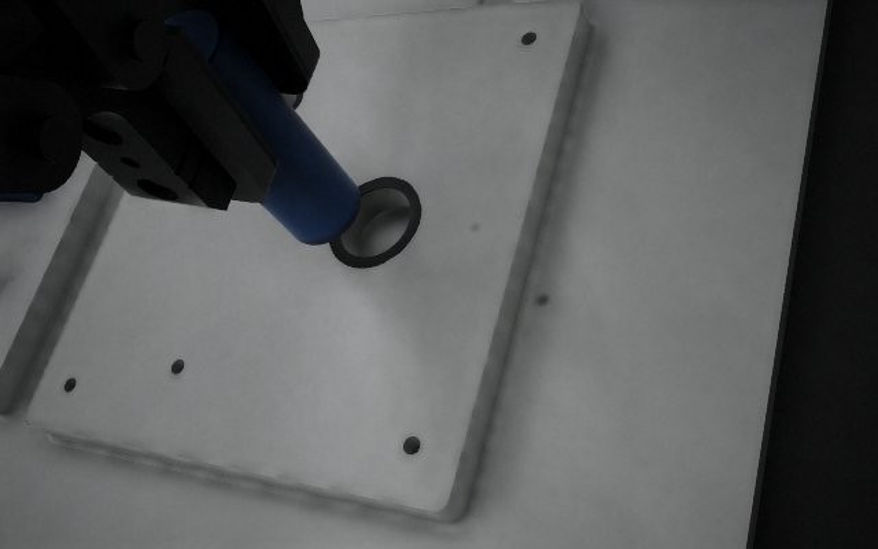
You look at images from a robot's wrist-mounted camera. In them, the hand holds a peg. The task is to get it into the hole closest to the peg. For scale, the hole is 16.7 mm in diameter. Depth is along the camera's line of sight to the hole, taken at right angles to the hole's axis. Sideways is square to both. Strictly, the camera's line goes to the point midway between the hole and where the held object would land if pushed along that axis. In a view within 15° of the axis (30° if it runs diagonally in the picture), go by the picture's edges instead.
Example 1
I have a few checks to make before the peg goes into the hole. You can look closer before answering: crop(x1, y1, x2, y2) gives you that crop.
crop(180, 140, 430, 390)
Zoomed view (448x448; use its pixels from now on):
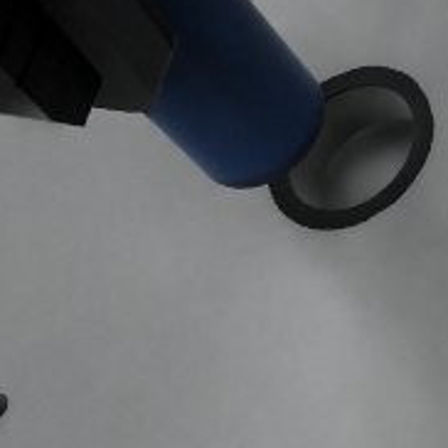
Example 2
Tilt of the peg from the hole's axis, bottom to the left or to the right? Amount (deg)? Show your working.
Bottom at [261, 126]
10 mm back along its center line: [217, 79]
If it were straight, that would be at [212, 79]
The difference has a component of 4.1 px to the right
At about 9.5 px/mm, that's 4.1 / 9.5 = 0.4 mm
Its upper end leans asin(0.4 / 10) = 2° that way, so its bottom points to the left
Answer: 2 degrees left
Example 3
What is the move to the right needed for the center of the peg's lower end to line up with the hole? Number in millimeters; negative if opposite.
+5.5
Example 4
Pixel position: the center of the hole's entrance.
[349, 146]
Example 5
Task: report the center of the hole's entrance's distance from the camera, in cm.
19.7 cm
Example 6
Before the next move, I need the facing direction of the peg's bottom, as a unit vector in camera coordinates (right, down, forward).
[0.35, 0.44, 0.82]
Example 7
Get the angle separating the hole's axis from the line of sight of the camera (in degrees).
42
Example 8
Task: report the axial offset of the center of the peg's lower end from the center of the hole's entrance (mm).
12.3
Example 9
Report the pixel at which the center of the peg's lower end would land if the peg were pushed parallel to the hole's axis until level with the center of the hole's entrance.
[315, 179]
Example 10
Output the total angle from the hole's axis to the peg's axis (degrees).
4
